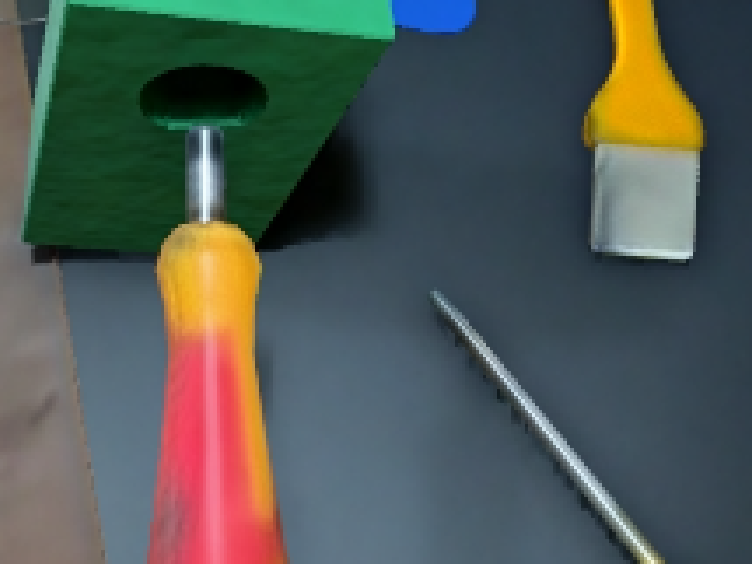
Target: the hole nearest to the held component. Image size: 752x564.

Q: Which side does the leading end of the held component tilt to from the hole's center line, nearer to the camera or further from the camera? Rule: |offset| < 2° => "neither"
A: Nearer

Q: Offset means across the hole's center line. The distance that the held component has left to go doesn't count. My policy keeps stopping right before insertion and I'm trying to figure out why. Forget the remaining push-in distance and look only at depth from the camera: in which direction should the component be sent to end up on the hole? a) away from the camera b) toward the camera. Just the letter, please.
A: a

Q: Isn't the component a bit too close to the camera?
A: Yes

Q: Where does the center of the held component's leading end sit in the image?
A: (204, 130)

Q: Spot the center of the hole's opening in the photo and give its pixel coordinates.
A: (203, 101)

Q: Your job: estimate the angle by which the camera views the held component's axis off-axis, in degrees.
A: 73

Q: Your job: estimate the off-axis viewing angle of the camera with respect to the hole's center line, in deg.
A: 59

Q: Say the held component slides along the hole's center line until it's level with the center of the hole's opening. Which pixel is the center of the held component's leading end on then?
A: (203, 94)

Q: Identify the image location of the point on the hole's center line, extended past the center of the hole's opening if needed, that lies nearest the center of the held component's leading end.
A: (204, 136)
